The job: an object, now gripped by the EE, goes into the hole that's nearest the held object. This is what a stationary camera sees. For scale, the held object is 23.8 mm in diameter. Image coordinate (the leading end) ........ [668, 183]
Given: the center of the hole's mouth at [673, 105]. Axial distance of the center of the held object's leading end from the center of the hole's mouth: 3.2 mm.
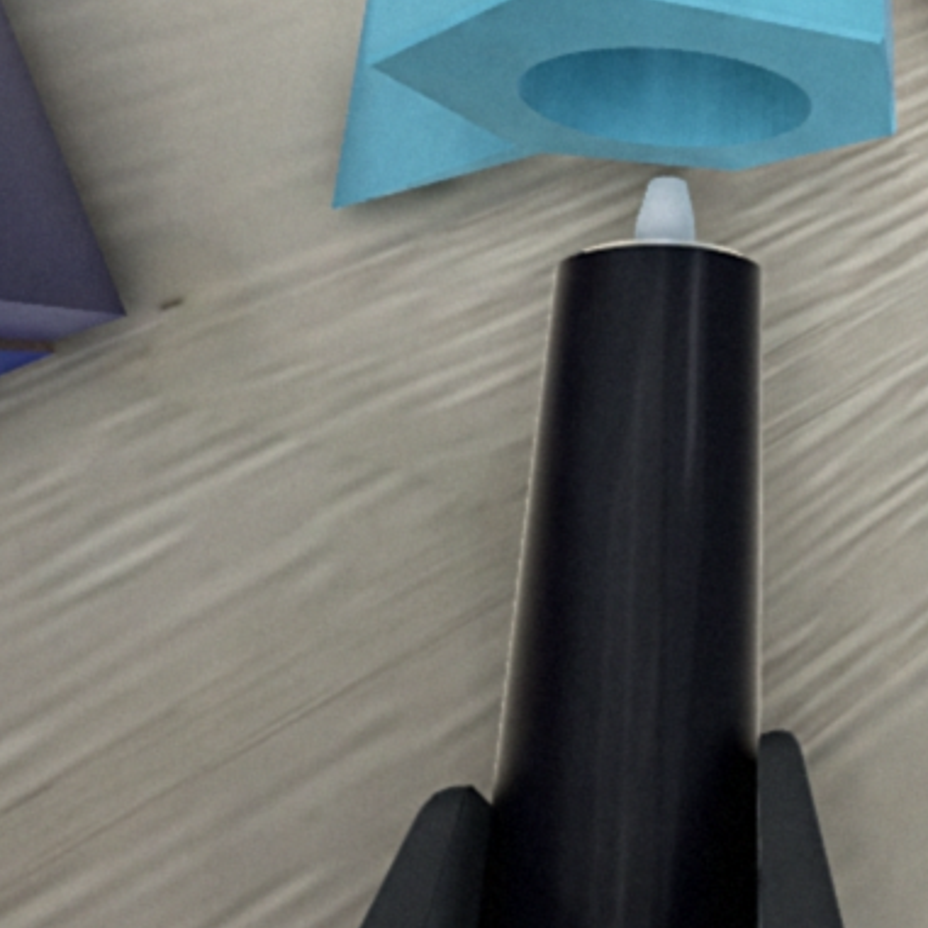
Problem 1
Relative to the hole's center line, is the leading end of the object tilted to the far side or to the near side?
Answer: Far side
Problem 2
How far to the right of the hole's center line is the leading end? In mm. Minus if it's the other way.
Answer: -0.1
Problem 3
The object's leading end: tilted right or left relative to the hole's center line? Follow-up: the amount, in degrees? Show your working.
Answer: Leading end at [668, 183]
50 mm back along its center line: [641, 637]
If it were straight, that would be at [647, 621]
The difference has a component of 5.6 px left
At about 10.14 px/mm, that's 5.6 / 10.14 = 0.6 mm
Its back end leans asin(0.6 / 50) = 1° that way, so its leading end points right
Final answer: Right, 1°
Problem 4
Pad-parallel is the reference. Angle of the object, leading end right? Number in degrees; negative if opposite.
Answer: 1
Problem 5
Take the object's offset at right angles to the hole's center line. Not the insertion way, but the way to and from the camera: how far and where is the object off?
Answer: 20.1 mm too far from the camera
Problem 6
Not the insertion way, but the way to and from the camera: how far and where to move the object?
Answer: 20.1 mm closer to the camera
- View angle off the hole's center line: 70°
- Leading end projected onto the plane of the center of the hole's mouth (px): [669, 159]
